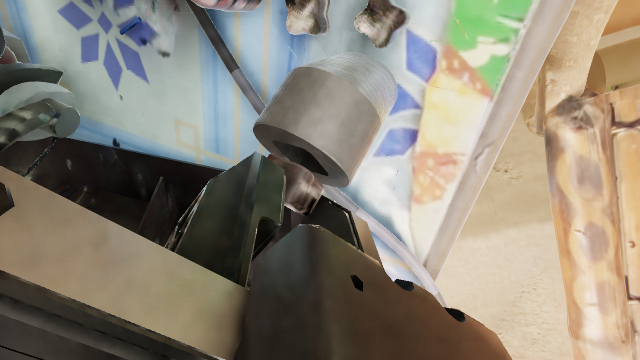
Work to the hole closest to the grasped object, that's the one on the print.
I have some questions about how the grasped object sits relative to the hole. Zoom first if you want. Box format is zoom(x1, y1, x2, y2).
zoom(230, 80, 370, 220)
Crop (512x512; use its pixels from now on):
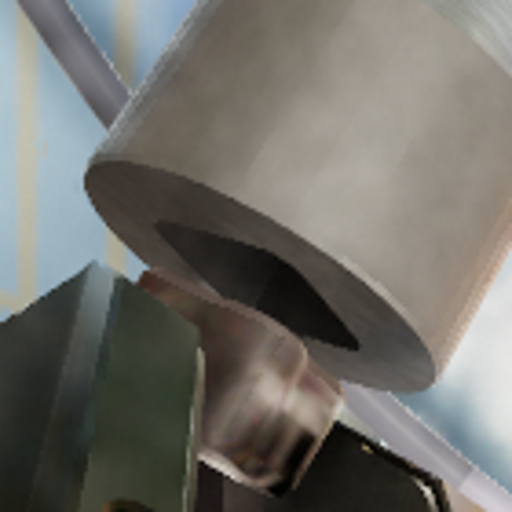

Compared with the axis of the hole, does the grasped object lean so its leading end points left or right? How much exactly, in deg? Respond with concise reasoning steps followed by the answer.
Leading end at (250, 329)
10 mm back along its center line: (194, 418)
If it were straight, that would be at (196, 418)
The difference has a component of 1.6 px left
At about 10.7 px/mm, that's 1.6 / 10.7 = 0.1 mm
Its back end leans asin(0.1 / 10) = 1° that way, so its leading end points right
Answer: Right, 1 deg

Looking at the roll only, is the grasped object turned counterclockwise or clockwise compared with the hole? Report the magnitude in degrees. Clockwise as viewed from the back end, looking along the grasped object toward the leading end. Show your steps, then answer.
Across its leading end, its midline runs from (180, 297) to (326, 364)
Matched to the hole, that would run from (185, 302) to (321, 360)
So it's rolled about 6° clockwise
Answer: Clockwise, 6 deg

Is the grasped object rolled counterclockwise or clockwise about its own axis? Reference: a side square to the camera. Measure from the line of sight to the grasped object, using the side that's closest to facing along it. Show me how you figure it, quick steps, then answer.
Across its leading end, its midline runs from (180, 297) to (326, 364)
Square to the camera, that would run from (166, 277) to (333, 381)
So it's rolled about 36° counterclockwise
Answer: Counterclockwise

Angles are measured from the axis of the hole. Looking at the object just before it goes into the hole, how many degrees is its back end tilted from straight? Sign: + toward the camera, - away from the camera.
-4°

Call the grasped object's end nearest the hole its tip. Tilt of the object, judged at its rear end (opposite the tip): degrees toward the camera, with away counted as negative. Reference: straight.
-4°

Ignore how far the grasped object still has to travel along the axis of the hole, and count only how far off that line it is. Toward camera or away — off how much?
2.4 mm toward the camera.

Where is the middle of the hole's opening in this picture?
(257, 286)

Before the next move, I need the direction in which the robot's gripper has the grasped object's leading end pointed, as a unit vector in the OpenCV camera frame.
[0.51, -0.84, 0.19]

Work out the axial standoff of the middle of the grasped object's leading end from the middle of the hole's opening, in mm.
4.7 mm
